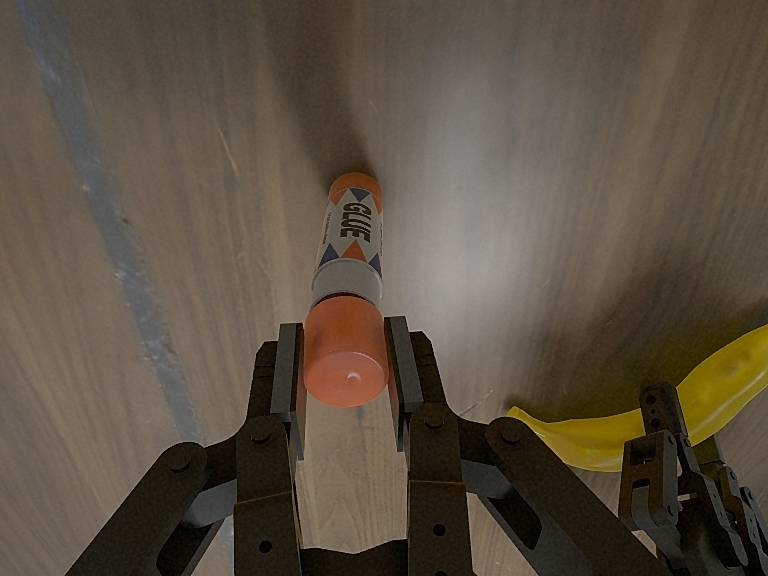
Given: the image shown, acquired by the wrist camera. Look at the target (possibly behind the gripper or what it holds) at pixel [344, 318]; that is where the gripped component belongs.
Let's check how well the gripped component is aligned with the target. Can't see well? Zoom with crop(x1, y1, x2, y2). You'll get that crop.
crop(250, 250, 410, 410)
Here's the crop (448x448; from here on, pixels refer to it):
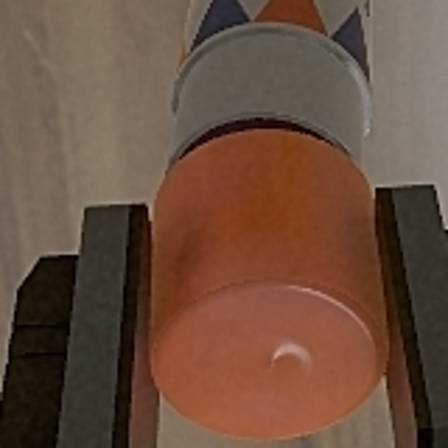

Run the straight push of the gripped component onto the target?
Not yet. Swing the gripped component's rear end 5° to the left, pivoting on its leading end. Then slide it straight on.
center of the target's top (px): [264, 192]
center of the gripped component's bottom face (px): [264, 216]
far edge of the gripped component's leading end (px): [256, 296]
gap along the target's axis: 4.1 mm
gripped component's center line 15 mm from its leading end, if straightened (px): [256, 301]
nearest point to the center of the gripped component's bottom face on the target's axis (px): [262, 213]
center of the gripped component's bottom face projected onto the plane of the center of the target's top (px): [266, 194]
